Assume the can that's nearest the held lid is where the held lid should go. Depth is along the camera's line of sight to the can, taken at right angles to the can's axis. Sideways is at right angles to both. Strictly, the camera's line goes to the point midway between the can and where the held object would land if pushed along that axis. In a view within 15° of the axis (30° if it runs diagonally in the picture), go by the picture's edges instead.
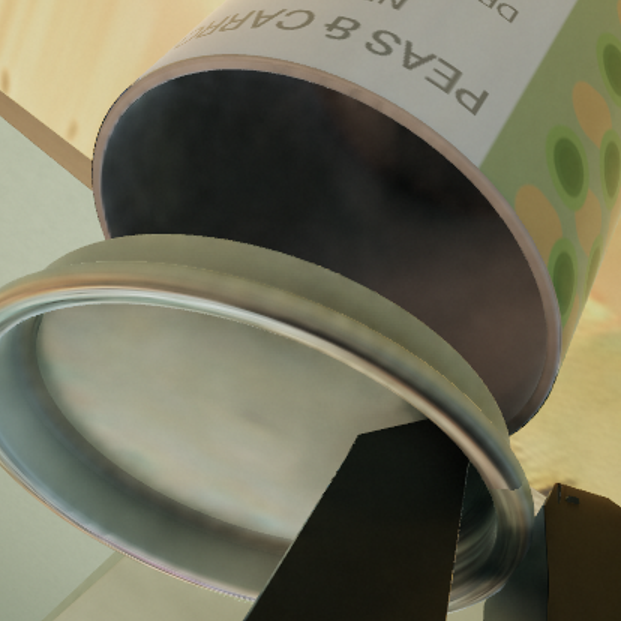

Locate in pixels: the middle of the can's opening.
(307, 286)
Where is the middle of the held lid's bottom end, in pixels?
(257, 414)
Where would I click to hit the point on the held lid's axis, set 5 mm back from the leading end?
(243, 450)
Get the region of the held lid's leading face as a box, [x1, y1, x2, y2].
[19, 231, 511, 544]
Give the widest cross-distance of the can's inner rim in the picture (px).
493
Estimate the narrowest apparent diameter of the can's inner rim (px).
310
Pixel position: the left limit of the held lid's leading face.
(20, 306)
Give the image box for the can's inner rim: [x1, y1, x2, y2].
[102, 71, 545, 451]
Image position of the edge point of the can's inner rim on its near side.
(409, 129)
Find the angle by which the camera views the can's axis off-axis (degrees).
52
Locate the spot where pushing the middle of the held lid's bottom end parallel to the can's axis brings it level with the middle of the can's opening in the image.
(317, 323)
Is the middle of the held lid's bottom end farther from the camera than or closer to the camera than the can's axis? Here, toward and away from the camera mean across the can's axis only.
Farther
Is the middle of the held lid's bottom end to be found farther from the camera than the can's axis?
Yes
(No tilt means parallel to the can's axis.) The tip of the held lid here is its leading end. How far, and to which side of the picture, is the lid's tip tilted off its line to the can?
11° to the left
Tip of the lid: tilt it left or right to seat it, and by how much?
Right by 11°
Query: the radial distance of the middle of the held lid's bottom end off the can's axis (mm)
6
